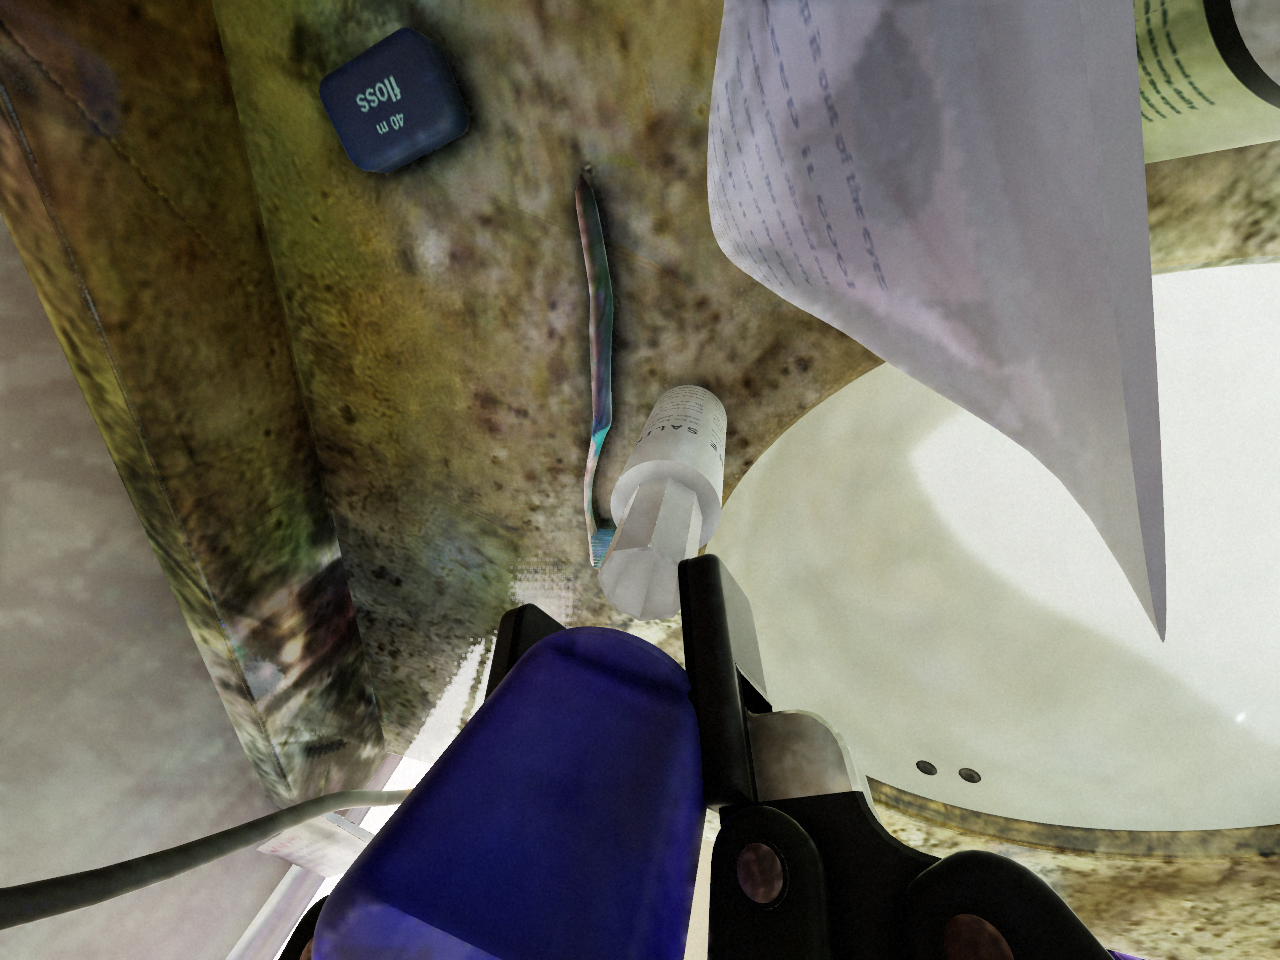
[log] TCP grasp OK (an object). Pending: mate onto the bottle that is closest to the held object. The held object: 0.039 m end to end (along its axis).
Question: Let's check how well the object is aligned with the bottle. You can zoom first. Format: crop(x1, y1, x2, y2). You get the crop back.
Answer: crop(290, 240, 1010, 960)
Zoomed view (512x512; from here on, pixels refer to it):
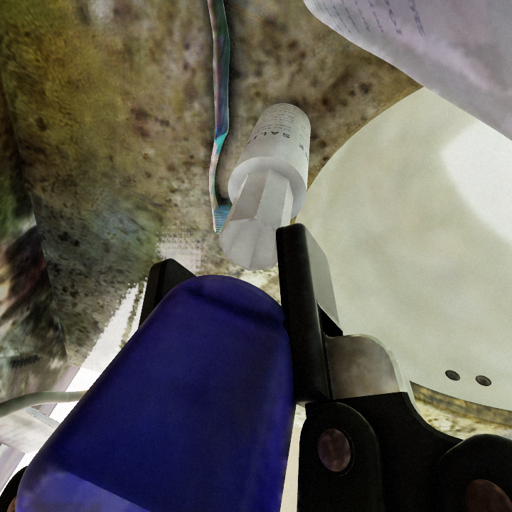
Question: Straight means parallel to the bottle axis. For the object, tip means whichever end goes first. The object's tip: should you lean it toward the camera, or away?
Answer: toward
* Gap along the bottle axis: 0.042 m
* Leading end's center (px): (224,344)
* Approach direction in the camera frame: [0.18, -0.45, 0.87]
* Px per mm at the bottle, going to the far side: 2.2
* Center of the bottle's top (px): (251,245)
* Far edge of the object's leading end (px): (206,402)
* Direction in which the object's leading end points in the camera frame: [0.24, -0.21, 0.95]
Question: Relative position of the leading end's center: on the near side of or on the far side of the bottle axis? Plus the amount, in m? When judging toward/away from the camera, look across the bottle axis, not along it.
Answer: Near side, 0.007 m
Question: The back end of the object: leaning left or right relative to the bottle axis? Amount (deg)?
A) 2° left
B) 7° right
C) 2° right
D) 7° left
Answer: D
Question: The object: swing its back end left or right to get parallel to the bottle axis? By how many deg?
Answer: Right, 7°
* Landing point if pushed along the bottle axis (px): (255,231)
